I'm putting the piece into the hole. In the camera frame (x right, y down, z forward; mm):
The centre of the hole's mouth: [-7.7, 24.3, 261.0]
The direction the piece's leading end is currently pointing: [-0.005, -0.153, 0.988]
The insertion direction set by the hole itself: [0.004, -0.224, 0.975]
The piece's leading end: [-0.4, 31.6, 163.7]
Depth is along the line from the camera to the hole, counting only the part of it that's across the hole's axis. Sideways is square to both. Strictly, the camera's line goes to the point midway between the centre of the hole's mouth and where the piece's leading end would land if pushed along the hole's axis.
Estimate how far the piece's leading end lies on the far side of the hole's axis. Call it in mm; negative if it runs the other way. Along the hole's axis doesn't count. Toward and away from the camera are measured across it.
-15.1
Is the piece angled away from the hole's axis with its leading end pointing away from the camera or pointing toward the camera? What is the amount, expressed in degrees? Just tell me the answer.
away, 4 degrees
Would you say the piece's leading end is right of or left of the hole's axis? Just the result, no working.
right
